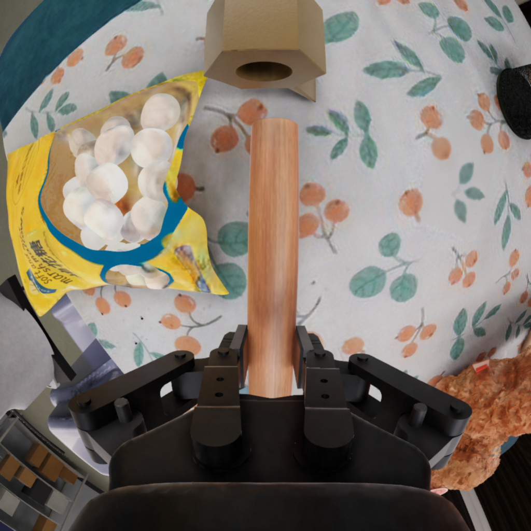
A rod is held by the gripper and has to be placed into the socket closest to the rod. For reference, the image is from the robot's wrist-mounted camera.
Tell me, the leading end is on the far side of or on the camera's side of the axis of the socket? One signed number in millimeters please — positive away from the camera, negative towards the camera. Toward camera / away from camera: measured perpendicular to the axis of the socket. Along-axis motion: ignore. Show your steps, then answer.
Leading end at x=275, y=126, socket at x=264, y=72
Gap along the axis ≈ 32.9 mm
Pushed straight in, it lands at x=274, y=73
Its miss has a component of 1.6 px away from the camera
Scale that way ≈ 0.62 px/mm
Offset = 1.6 / 0.62 = 2.6 mm
Answer: 2.6
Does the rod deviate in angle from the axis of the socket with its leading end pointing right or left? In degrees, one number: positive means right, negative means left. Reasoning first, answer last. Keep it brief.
Leading end at x=275, y=126
50 mm back along its center line: x=274, y=214
If it were straight, that would be at x=274, y=213
The difference has a component of 0.7 px left
At about 1.81 px/mm, that's 0.7 / 1.81 = 0.4 mm
Its tail end leans asin(0.4 / 50) = 0° that way
Answer: 0
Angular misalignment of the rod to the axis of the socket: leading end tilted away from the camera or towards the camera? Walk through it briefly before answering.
If it were straight, the rod would be seen about 79° from end-on
It's seen about 67° from end-on
Its tail end leans 79 - 67 = 12° towards the camera, so its leading end points away from the camera
Answer: Away
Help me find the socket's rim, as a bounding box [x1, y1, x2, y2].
[235, 61, 292, 81]
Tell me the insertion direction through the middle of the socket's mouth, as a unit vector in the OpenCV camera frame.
[0.00, -0.94, -0.34]
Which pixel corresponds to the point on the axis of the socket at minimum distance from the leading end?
x=264, y=125
